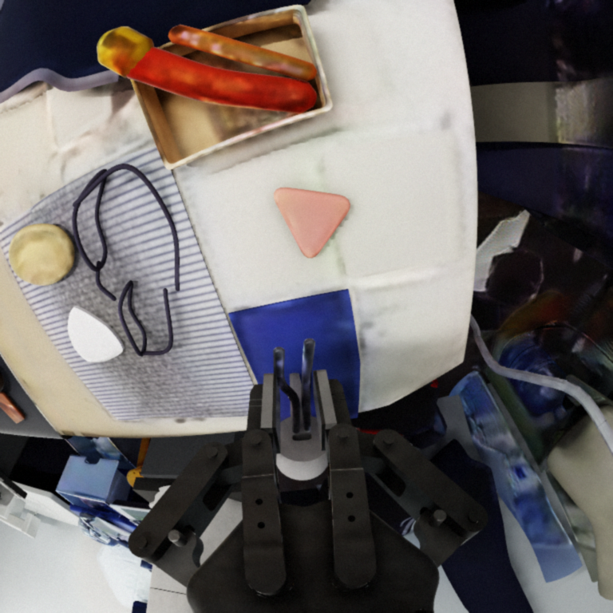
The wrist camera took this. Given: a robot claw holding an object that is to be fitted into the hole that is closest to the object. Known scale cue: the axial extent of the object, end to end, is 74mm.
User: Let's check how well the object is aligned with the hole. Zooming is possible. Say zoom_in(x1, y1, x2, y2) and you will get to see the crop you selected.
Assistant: zoom_in(260, 350, 360, 450)
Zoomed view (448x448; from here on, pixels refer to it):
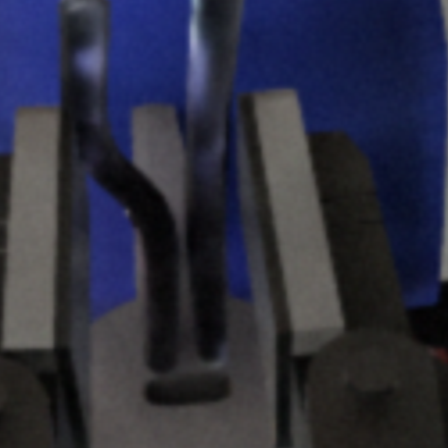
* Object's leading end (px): (187, 365)
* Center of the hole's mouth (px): (188, 389)
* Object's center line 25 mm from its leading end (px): (186, 255)
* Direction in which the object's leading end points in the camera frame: [0.00, 0.85, 0.53]
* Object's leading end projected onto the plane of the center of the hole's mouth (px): (187, 372)
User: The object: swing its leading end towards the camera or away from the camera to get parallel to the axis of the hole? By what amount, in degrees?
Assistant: 0°
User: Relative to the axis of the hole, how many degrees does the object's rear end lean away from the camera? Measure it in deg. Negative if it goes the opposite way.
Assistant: 0
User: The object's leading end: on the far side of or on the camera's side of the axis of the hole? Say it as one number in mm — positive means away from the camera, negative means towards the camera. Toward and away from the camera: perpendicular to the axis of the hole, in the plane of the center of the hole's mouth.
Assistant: +3.1
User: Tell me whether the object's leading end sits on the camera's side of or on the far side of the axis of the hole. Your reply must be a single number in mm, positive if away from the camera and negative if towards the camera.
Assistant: +3.1
